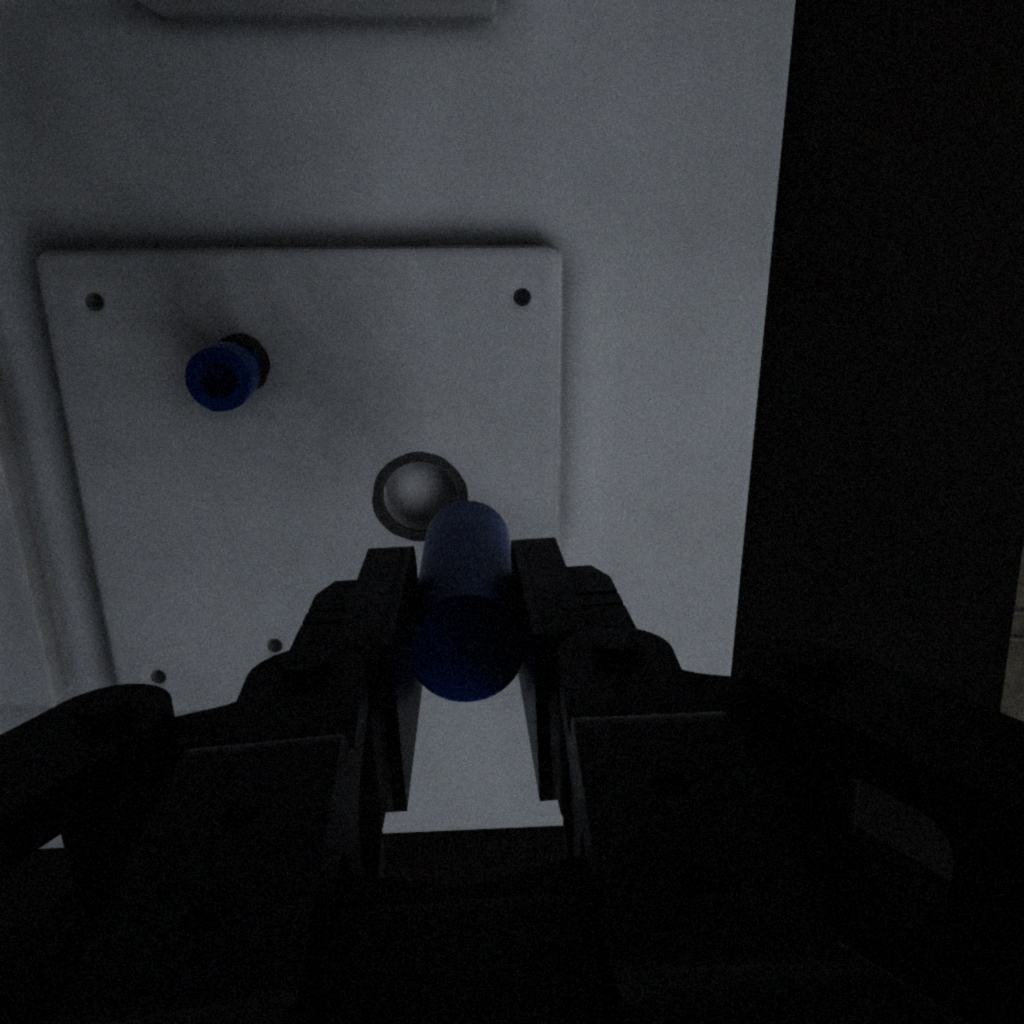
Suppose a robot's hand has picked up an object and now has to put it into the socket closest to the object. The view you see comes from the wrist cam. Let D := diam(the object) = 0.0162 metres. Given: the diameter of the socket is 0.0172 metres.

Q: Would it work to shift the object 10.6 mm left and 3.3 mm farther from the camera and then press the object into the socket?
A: Not yet. Tilt the object's tail end 3° farther from the camera, pivoting on its leading end. Then make that move, and push it straight in.
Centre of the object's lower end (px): (467, 540)
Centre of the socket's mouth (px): (420, 497)
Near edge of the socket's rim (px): (422, 461)
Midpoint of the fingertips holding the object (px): (466, 619)
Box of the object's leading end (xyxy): [425, 499, 509, 579]
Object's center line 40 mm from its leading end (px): (466, 624)
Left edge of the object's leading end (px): (425, 537)
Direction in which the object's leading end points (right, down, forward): [-0.05, -0.28, 0.96]
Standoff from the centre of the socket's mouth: 33.5 mm
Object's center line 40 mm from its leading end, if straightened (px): (469, 639)
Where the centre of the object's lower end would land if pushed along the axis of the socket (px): (466, 486)
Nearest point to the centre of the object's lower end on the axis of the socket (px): (412, 552)
